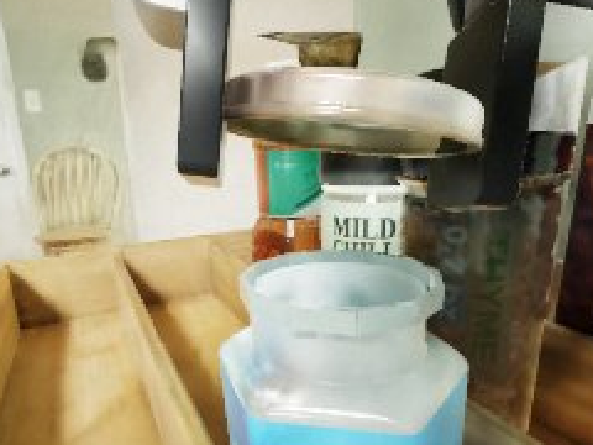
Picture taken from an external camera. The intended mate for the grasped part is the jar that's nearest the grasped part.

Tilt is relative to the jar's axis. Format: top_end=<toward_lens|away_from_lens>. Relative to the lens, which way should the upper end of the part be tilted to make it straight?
top_end=toward_lens
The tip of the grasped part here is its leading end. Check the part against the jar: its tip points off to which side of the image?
Left
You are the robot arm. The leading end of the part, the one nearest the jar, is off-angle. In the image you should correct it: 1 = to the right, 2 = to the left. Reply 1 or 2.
1
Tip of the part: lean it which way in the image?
Right
